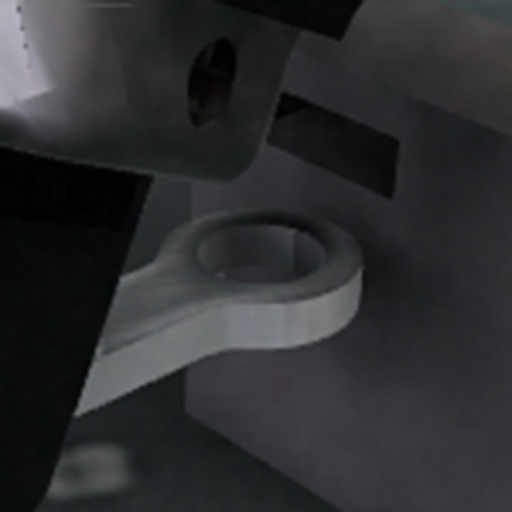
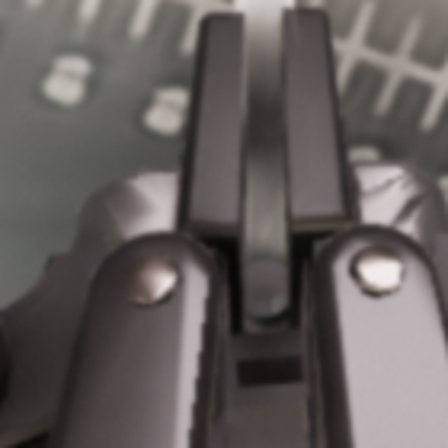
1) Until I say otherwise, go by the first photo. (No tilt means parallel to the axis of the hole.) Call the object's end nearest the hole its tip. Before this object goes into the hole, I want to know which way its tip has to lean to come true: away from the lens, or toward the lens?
Away from the lens
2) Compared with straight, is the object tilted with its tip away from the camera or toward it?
It's tilted with its tip toward the camera.
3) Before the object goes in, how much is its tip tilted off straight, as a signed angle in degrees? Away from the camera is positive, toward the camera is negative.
-3°
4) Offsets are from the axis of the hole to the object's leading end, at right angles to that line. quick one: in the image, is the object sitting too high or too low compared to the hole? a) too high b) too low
b
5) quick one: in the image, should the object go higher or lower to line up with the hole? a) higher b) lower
a
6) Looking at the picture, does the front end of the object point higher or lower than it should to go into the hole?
lower
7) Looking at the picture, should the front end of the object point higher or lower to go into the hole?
higher
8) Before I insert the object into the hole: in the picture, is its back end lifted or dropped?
Lifted
